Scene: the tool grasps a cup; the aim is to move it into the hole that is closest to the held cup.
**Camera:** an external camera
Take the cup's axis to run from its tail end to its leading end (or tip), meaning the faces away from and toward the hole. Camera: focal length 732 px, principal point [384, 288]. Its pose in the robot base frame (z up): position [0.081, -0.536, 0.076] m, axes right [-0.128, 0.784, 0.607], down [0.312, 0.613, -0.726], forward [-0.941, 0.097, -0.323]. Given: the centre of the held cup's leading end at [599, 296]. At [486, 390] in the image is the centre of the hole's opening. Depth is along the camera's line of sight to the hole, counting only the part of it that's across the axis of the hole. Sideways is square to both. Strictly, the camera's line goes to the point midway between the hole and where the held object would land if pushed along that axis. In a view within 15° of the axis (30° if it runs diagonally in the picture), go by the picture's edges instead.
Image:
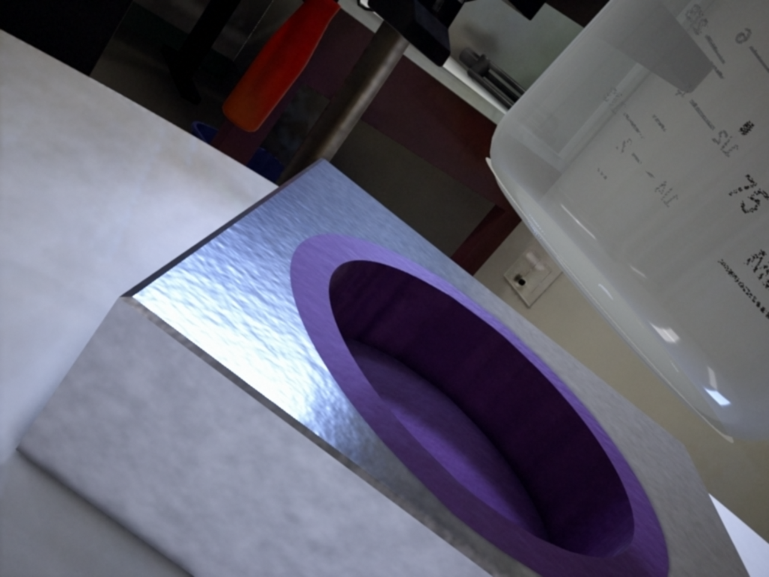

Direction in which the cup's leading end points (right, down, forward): [-0.72, 0.64, 0.28]
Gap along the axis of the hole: 28.5 mm
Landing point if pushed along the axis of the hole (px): [492, 407]
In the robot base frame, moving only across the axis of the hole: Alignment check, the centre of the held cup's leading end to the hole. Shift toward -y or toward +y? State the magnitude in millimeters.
-y, 1.4 mm
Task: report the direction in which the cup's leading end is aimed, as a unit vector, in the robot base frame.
[0.03, -0.15, -0.99]
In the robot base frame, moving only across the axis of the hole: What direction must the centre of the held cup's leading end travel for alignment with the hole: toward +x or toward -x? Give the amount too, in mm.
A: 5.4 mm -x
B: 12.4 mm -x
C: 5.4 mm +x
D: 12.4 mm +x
A
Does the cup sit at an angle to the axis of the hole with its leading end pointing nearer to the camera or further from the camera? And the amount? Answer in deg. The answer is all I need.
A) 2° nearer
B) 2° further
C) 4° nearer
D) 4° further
C
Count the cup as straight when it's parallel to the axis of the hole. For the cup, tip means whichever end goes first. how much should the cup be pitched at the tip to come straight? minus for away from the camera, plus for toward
-4°
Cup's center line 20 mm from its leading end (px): [696, 219]
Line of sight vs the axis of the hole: 71°
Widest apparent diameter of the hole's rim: 403 px
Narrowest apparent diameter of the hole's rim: 136 px
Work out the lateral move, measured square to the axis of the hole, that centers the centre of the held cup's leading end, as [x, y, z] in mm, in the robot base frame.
[-5.4, -1.4, 0.0]
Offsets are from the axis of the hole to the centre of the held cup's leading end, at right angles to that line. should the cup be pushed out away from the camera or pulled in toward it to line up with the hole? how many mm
pushed out away from the camera, 4.7 mm
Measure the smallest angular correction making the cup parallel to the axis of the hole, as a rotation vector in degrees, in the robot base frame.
[8, 2, 0]
